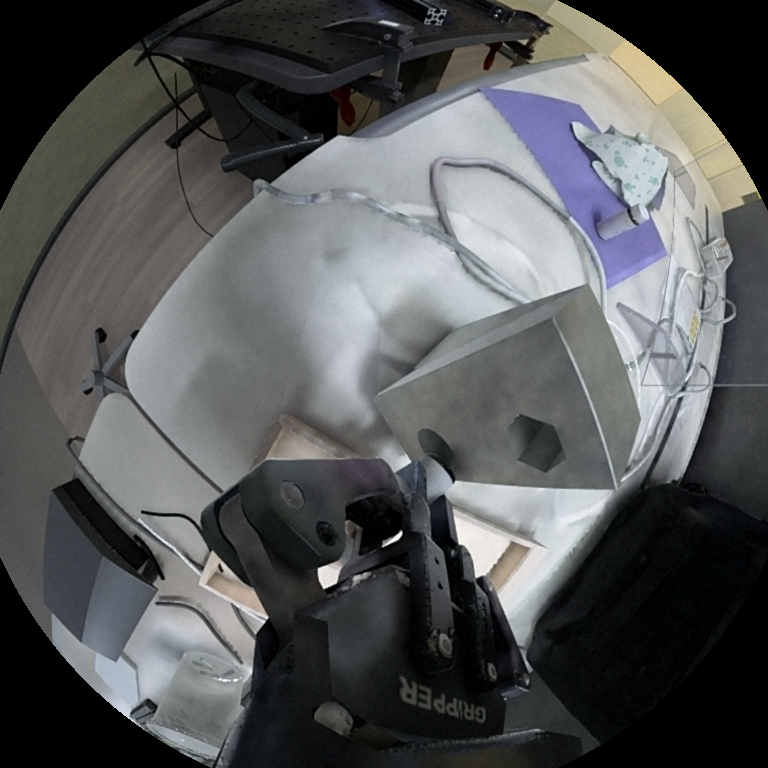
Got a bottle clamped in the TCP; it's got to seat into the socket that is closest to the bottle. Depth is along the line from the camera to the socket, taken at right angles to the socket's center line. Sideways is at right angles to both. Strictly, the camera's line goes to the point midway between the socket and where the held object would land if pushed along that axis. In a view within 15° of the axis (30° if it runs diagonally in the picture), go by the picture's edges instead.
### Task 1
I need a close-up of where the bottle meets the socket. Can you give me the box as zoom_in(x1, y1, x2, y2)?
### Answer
zoom_in(320, 370, 530, 580)
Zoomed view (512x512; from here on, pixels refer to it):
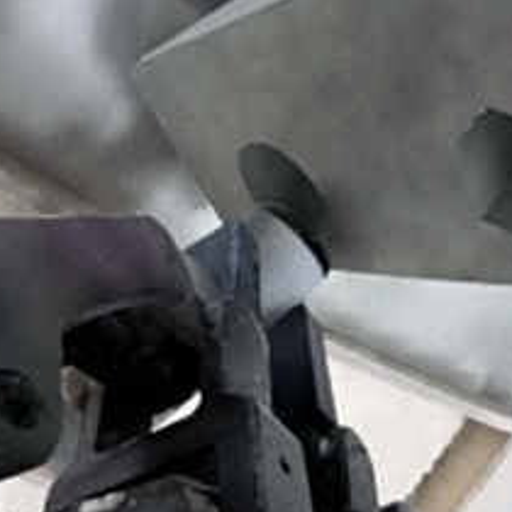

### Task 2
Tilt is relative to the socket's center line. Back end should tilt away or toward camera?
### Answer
toward

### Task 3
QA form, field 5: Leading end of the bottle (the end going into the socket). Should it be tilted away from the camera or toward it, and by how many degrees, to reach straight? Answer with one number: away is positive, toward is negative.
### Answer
9.9°

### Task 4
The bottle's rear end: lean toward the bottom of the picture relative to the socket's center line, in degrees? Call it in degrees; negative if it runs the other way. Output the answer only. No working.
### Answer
1.5

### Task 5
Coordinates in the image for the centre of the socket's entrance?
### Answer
x=282, y=193

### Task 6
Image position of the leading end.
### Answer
x=298, y=235

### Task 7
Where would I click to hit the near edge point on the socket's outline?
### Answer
x=304, y=172

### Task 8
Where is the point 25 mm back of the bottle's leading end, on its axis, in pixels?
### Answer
x=219, y=307

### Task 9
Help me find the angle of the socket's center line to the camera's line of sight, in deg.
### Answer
62.6

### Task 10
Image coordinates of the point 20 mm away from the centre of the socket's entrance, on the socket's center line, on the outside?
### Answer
x=221, y=244

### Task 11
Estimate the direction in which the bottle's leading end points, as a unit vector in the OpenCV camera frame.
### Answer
[0.76, -0.57, 0.31]

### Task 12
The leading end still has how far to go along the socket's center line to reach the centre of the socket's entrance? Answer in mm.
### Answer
3.3 mm

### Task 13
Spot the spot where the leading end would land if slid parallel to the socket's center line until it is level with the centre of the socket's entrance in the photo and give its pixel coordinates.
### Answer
x=307, y=227
